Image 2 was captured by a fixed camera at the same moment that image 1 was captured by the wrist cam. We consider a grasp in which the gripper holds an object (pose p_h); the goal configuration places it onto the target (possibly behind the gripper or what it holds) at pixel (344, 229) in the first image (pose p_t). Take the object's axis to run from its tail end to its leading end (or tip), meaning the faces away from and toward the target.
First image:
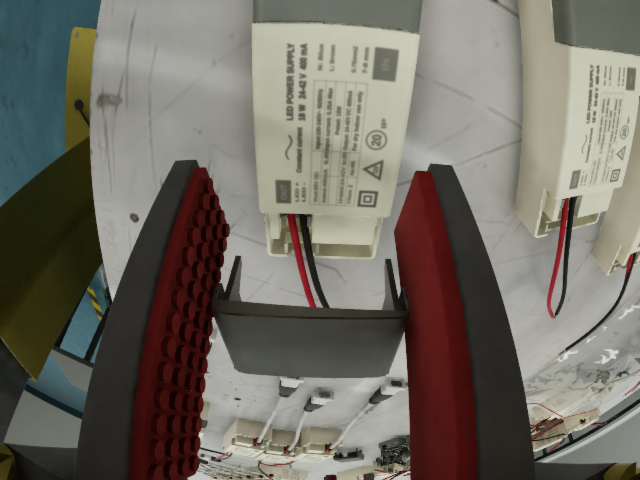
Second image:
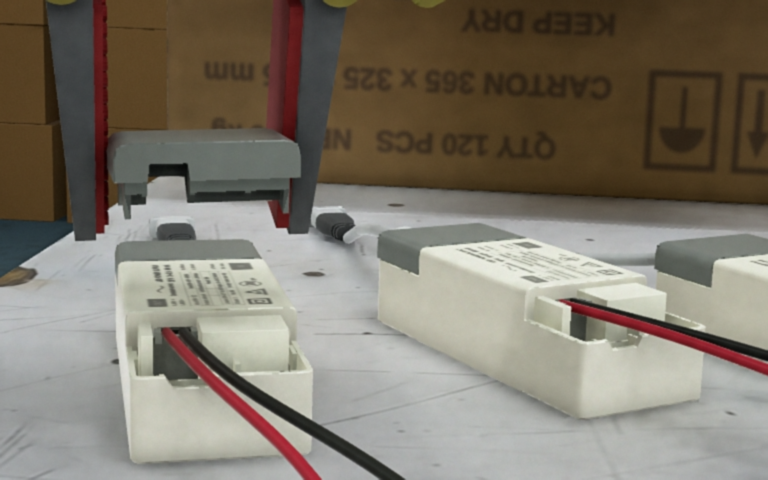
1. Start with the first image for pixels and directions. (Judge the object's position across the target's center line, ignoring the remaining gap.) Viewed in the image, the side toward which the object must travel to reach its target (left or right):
Right
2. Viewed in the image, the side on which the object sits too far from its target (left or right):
Left
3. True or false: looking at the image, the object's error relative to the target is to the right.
False
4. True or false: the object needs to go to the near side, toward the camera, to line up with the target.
False
